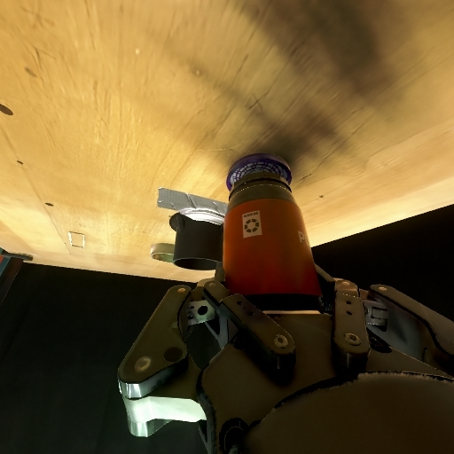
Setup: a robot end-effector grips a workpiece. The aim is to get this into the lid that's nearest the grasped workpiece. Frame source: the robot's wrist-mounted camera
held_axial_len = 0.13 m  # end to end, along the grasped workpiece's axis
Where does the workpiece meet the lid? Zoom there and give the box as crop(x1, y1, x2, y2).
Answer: crop(160, 90, 420, 350)
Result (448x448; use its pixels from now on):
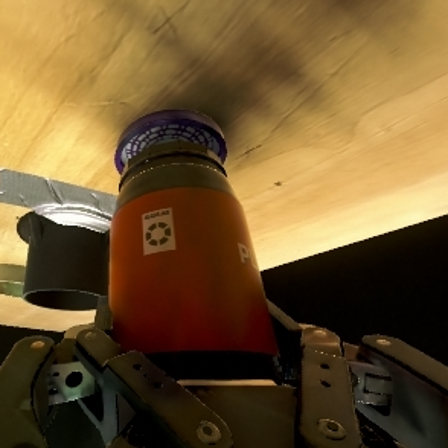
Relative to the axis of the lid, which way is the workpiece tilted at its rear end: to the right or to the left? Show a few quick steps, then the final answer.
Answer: Leading end at [170, 176]
50 mm back along its center line: [178, 251]
If it were straight, that would be at [174, 253]
The difference has a component of 3.7 px to the right
At about 1.93 px/mm, that's 3.7 / 1.93 = 1.9 mm
Its rear end leans asin(1.9 / 50) = 2° that way, so its leading end points to the left
Final answer: right
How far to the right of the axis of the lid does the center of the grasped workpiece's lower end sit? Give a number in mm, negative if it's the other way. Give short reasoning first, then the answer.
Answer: Leading end at [170, 176], lid at [169, 161]
Gap along the axis ≈ 10.0 mm
Pushed straight in, it lands at [169, 163]
Its miss has a component of 0.2 px to the right
Scale that way ≈ 1.67 px/mm
Offset = 0.2 / 1.67 = 0.1 mm
Final answer: 0.1
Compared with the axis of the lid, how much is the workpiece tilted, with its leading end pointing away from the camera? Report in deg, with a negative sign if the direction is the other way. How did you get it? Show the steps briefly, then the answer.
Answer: If it were straight, the workpiece would be seen about 54° from end-on
It's seen about 51° from end-on
Its rear end leans 54 - 51 = 3° nearer to the camera, so its leading end points further from the camera
Final answer: 3
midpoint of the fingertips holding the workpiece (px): [176, 308]
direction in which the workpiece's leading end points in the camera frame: [0.00, -0.88, 0.48]
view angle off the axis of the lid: 51°
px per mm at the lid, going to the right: 1.7
